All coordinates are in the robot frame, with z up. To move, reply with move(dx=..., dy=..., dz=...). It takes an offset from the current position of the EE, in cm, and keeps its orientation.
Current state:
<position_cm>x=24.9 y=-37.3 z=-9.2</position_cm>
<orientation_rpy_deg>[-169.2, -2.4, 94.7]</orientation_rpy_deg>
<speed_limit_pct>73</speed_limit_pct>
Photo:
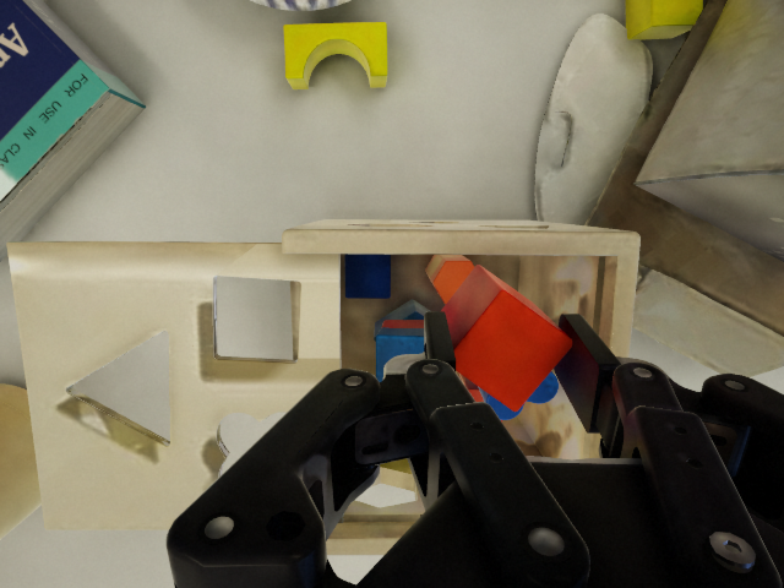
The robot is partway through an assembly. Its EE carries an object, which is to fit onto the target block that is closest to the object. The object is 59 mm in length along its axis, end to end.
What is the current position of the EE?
x=24.9 y=-37.3 z=-9.2
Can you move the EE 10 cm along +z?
move(dx=0.0, dy=0.0, dz=10.0)
